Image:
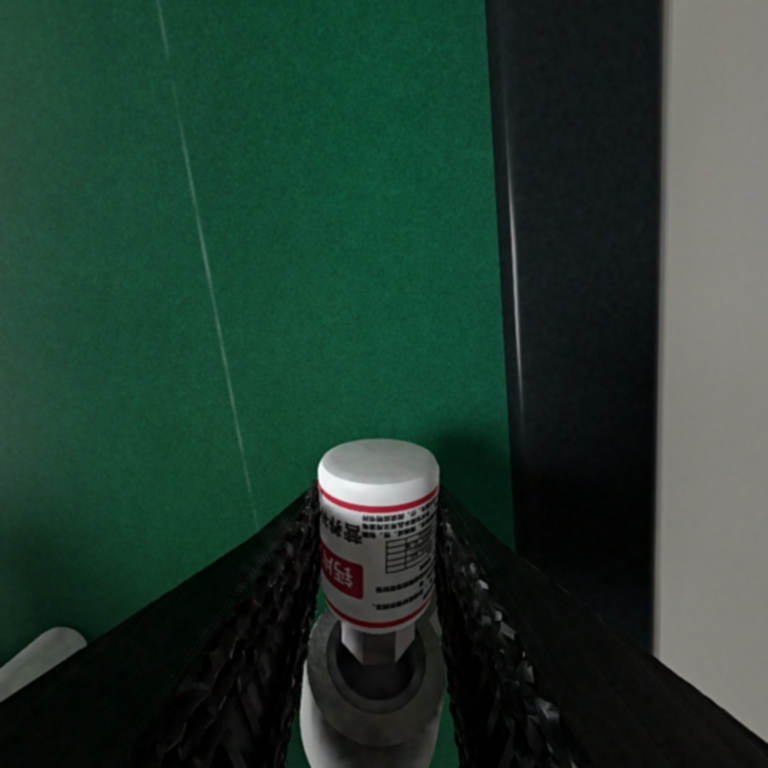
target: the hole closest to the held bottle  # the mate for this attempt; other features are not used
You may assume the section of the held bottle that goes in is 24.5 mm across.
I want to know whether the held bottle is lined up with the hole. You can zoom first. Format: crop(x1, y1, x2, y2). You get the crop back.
crop(250, 340, 650, 740)
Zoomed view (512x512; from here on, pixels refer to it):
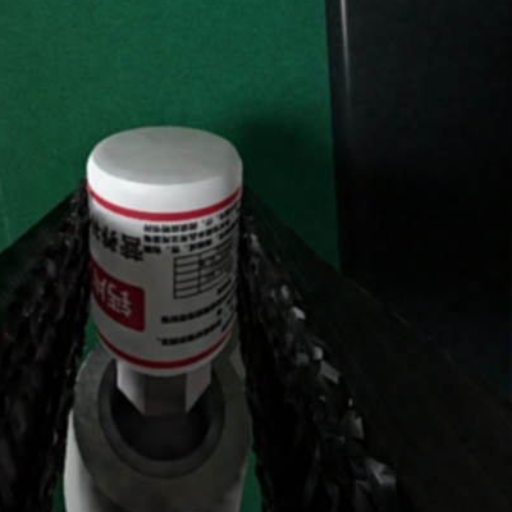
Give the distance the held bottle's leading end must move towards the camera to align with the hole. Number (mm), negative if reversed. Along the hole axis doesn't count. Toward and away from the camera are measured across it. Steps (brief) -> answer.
Leading end at (163, 364), hole at (161, 394)
Gap along the axis ≈ 3.3 mm
Pushed straight in, it lands at (162, 375)
Its miss has a component of 18.5 px farther from the camera
Scale that way ≈ 4.16 px/mm
Offset = 18.5 / 4.16 = 4.4 mm
=> 4.4
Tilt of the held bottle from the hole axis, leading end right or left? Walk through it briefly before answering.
Leading end at (163, 364)
50 mm back along its center line: (165, 182)
If it were straight, that would be at (186, 184)
The difference has a component of 21.9 px left
At about 4.16 px/mm, that's 21.9 / 4.16 = 5.3 mm
Its rear end leans asin(5.3 / 50) = 6° that way, so its leading end points right
=> right
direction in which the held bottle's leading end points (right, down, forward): [-0.01, 0.99, 0.13]
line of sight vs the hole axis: 39°
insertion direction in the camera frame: [-0.11, 0.98, 0.13]
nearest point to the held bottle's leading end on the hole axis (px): (163, 383)
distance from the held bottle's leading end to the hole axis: 4.5 mm
